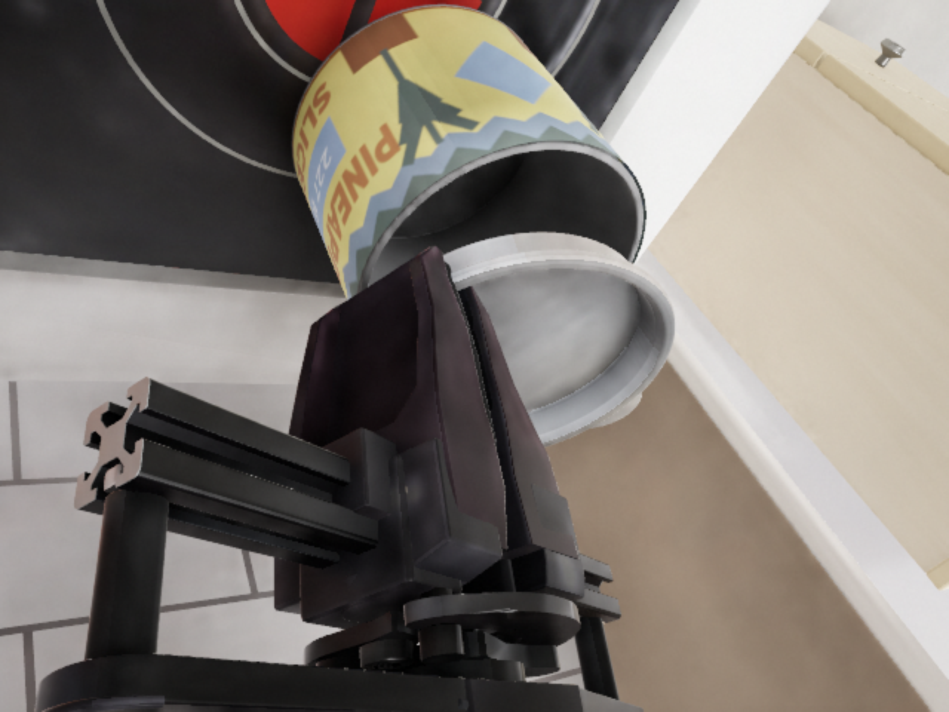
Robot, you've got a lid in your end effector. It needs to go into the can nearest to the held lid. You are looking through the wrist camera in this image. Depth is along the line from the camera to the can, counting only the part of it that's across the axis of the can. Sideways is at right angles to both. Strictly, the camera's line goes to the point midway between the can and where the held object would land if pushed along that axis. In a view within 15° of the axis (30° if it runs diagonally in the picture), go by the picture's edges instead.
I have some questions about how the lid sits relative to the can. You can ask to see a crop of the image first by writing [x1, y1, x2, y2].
[200, 0, 730, 530]
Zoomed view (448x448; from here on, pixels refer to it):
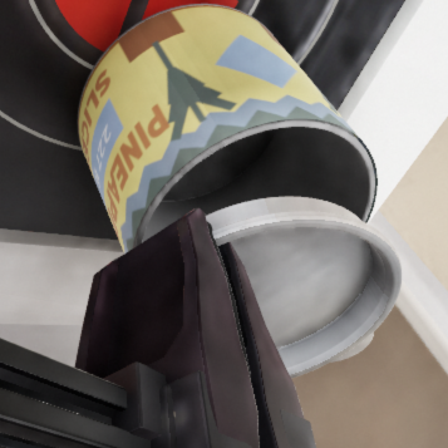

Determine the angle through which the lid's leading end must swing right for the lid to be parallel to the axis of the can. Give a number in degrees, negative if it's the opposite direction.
-10
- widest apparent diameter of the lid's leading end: 246 px
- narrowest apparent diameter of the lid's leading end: 146 px
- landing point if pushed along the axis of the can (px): (242, 260)
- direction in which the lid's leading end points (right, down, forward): [-0.21, -0.79, 0.58]
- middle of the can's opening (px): (259, 234)

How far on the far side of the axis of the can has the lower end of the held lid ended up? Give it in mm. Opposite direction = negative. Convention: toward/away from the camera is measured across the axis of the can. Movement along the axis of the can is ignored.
5.3

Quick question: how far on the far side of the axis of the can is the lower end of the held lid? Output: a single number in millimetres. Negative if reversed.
5.3
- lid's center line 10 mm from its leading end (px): (267, 319)
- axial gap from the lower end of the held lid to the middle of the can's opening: 8.8 mm
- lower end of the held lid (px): (256, 285)
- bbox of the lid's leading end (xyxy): [134, 196, 374, 352]
